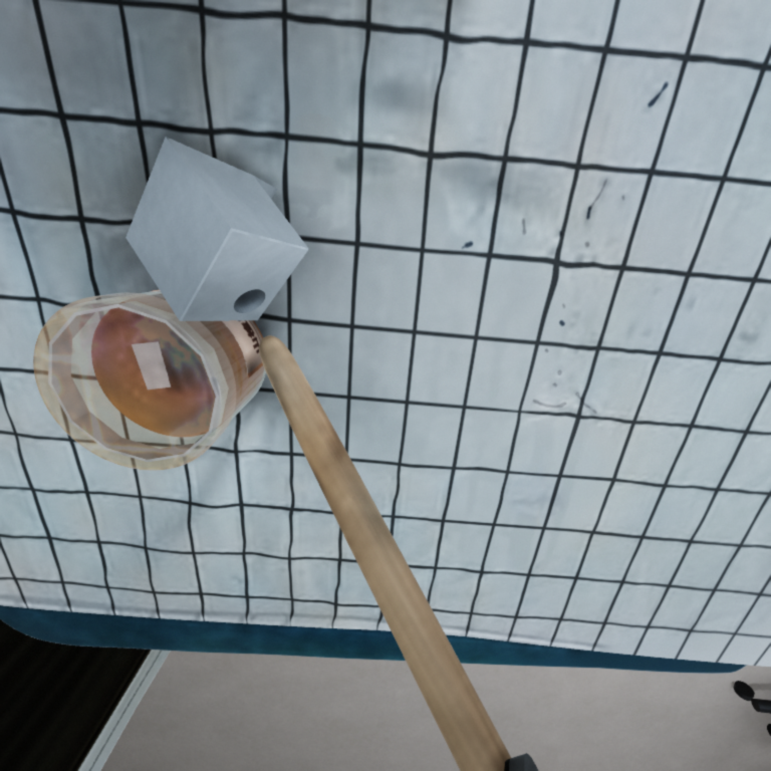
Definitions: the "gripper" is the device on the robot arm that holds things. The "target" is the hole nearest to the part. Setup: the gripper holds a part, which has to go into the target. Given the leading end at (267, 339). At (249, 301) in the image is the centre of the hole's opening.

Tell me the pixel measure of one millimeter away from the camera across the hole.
1.3
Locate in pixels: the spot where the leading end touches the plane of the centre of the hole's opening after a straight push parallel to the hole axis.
(244, 307)
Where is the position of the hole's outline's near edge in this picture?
(244, 293)
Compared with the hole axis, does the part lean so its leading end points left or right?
Right
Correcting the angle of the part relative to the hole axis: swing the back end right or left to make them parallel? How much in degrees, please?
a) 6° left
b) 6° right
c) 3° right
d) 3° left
b
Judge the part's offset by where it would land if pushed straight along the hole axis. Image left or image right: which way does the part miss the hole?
Image left
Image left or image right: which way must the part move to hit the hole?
Image right
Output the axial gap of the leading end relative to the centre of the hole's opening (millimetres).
18.7 mm
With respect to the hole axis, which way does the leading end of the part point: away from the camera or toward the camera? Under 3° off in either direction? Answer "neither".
Away
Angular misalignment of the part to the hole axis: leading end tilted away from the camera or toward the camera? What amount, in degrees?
Away, 4°
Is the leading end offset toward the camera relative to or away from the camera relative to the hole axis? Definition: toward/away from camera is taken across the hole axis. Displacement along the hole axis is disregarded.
Away
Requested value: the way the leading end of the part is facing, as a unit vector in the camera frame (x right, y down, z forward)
[-0.50, -0.83, 0.25]
